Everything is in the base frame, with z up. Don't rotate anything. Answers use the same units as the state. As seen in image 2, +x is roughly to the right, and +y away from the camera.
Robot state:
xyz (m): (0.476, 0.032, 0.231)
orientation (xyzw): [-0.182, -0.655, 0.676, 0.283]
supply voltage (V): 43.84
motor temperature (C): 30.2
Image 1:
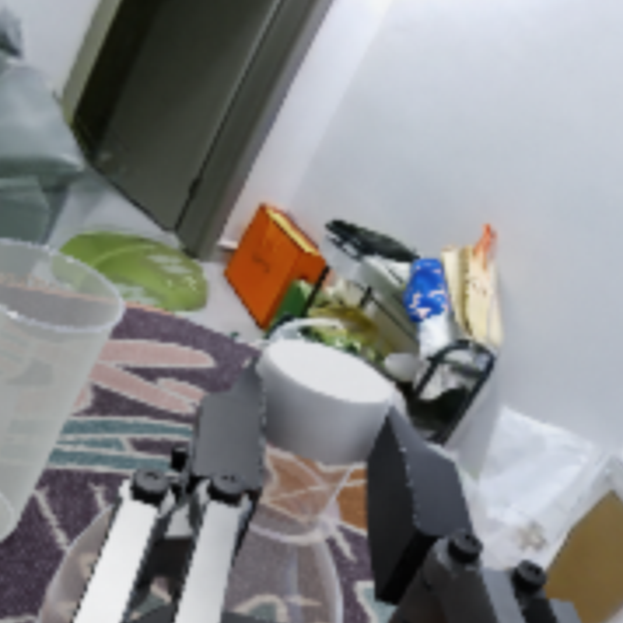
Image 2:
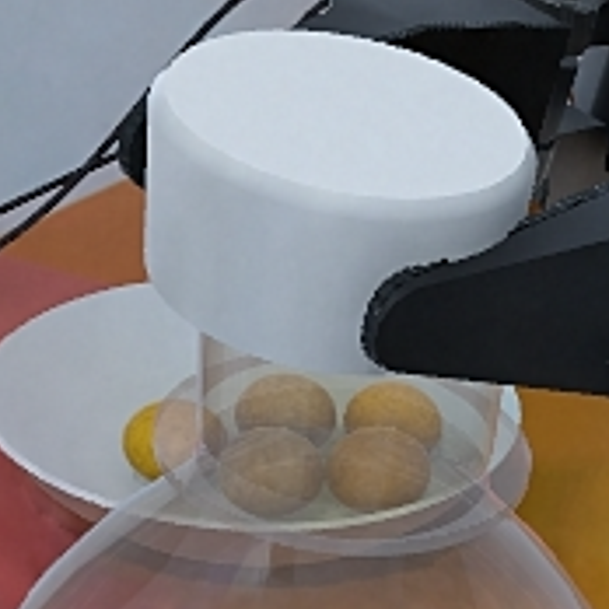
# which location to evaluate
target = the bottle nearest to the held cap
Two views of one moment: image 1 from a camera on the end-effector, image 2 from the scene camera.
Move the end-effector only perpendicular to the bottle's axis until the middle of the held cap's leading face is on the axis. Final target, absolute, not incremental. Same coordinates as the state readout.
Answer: (0.479, 0.034, 0.231)
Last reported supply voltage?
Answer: 43.84 V
